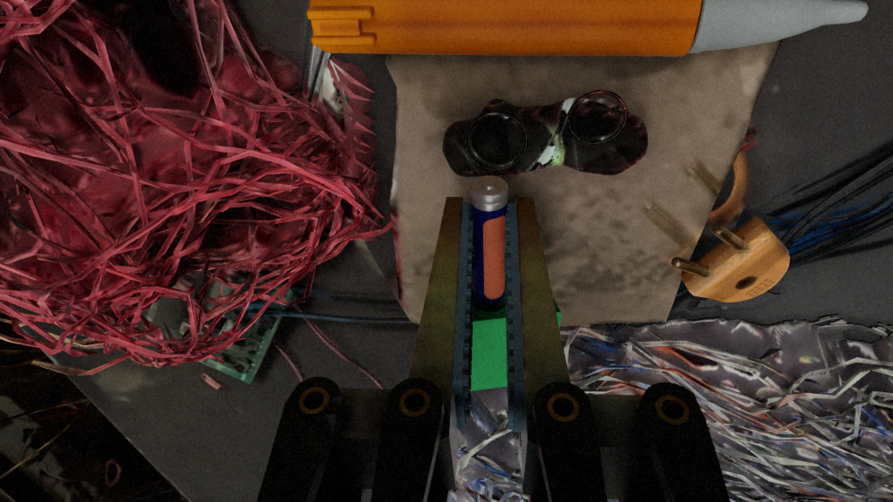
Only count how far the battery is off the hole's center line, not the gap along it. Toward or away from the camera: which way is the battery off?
Away from the camera

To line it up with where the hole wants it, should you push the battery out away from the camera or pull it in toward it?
Pull in

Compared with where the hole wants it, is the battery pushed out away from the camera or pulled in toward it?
Pushed out

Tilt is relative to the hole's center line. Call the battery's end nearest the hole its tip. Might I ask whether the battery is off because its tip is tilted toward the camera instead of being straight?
No

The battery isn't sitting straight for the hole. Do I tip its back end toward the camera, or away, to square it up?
Away
